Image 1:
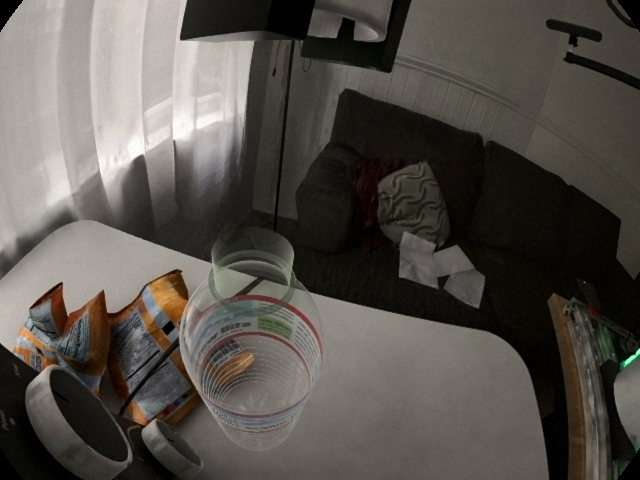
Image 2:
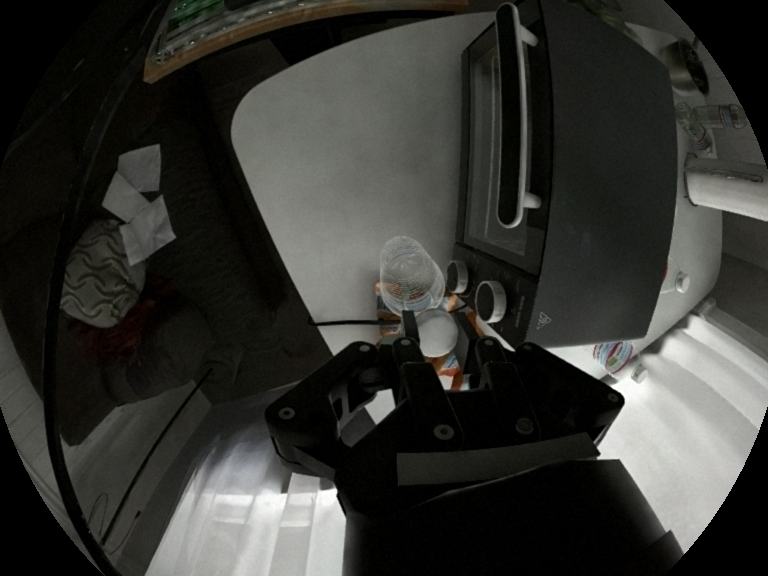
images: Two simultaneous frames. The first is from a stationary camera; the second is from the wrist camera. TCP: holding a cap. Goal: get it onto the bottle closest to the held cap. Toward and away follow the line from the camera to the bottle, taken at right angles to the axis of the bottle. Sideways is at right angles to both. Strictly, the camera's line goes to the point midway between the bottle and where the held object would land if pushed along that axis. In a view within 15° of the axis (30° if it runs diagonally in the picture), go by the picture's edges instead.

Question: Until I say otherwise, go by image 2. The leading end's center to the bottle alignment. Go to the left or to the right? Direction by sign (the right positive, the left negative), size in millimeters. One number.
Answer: -3.1
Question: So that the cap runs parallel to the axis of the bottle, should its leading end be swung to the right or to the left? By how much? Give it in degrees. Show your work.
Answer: Leading end at (433, 328)
10 mm back along its center line: (435, 337)
If it were straight, that would be at (436, 337)
The difference has a component of 0.4 px to the left
At about 1.77 px/mm, that's 0.4 / 1.77 = 0.2 mm
Its tail end leans asin(0.2 / 10) = 1° that way, so its leading end points to the right
=> left, 1°
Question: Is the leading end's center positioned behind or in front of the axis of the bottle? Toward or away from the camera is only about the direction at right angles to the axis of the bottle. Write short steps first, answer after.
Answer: Image 2: leading end at (433, 328), bottle at (417, 300)
Image 1: leading end at (310, 25), bottle at (252, 277)
Let g be the gap along the axis, d the offset away from image 2's camera, and s the offset to the right in image 2
s ≈ 3.1 mm
In image 2 it looks 19.0 mm out along the axis: 0.39 g + 0.92 d - 0.02 s = 19.0
In image 1 it looks 43.6 mm out along the axis: 0.7 g + 0.27 d - 0.66 s = 43.6
Solving: g = 68.4 mm, d = -8.3 mm
=> in front
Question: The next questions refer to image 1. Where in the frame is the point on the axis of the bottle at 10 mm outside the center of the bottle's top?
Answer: (252, 253)
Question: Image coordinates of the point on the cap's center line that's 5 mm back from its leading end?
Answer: (315, 1)
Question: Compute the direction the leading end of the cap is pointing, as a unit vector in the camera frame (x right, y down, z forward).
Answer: [-0.17, 0.80, 0.57]
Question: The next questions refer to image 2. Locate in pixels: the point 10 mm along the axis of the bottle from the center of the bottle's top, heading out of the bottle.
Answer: (419, 305)
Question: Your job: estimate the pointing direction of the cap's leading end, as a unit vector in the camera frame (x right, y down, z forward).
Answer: [0.00, -0.34, 0.94]
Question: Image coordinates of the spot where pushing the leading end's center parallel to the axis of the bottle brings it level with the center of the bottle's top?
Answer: (417, 290)
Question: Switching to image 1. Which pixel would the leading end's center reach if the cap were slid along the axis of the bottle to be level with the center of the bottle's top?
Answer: (274, 292)
